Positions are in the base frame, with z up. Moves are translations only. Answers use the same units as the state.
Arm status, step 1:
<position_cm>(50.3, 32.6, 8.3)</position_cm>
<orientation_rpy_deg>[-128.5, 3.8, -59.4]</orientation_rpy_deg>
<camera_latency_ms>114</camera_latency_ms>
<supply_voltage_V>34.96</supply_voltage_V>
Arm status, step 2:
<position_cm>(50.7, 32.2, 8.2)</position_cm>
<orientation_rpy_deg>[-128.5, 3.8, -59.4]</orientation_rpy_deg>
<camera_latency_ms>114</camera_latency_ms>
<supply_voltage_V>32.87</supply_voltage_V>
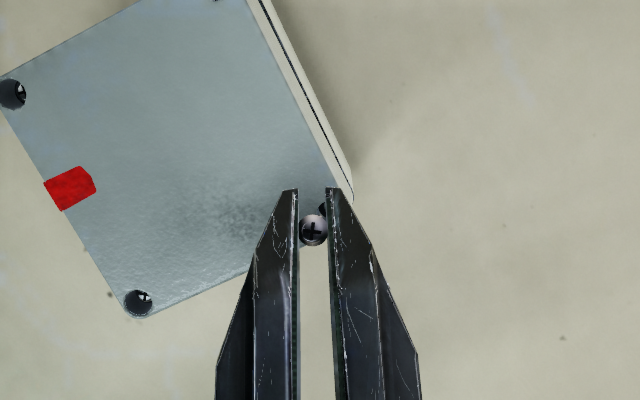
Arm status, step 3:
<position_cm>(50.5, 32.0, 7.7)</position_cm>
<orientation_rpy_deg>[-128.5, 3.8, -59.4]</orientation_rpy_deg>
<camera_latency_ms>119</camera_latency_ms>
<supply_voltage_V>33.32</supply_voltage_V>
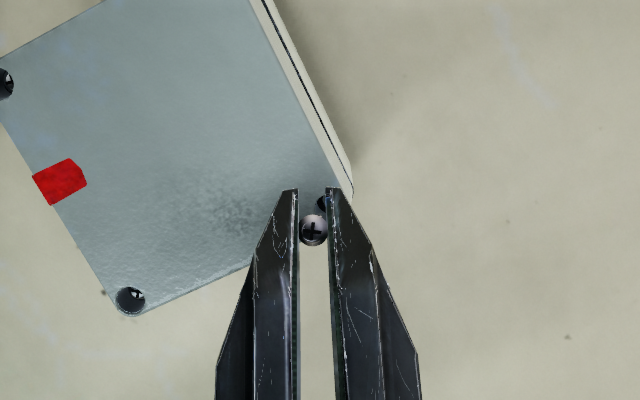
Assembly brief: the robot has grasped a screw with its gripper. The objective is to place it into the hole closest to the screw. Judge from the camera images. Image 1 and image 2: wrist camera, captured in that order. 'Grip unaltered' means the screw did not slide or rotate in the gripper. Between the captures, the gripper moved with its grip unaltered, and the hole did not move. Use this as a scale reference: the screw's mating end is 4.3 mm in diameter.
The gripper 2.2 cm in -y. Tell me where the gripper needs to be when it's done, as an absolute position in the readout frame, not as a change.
(50.5, 29.8, 7.7)
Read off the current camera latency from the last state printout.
119 ms
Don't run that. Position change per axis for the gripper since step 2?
(-0.2, -0.2, -0.5)
